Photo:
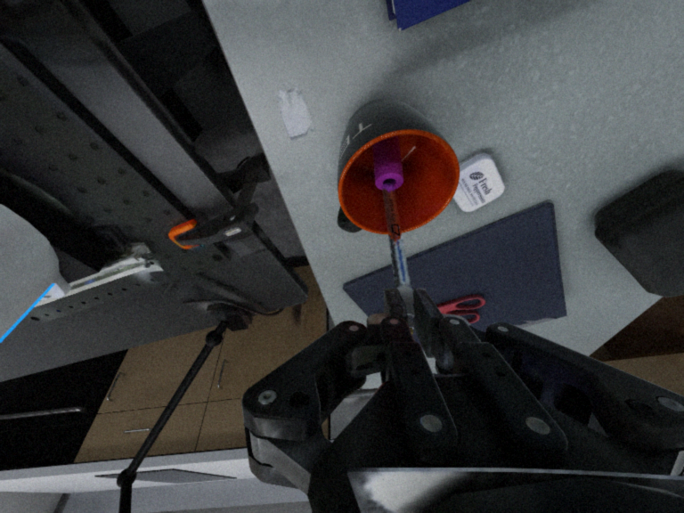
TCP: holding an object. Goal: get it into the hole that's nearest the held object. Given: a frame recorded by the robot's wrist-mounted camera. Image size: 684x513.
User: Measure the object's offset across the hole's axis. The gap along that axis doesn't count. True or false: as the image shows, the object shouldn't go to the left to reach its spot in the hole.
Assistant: True
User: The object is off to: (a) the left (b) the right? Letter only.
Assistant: a
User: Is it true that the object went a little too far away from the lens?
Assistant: Yes
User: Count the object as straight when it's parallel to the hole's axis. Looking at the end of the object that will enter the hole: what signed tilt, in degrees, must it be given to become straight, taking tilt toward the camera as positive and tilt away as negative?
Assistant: 14°
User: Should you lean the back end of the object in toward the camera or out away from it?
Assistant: away
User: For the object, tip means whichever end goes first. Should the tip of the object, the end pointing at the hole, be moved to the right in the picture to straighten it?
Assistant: Yes
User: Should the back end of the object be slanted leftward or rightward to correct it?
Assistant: It should be slanted leftward.
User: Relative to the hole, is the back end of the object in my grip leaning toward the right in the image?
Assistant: Yes
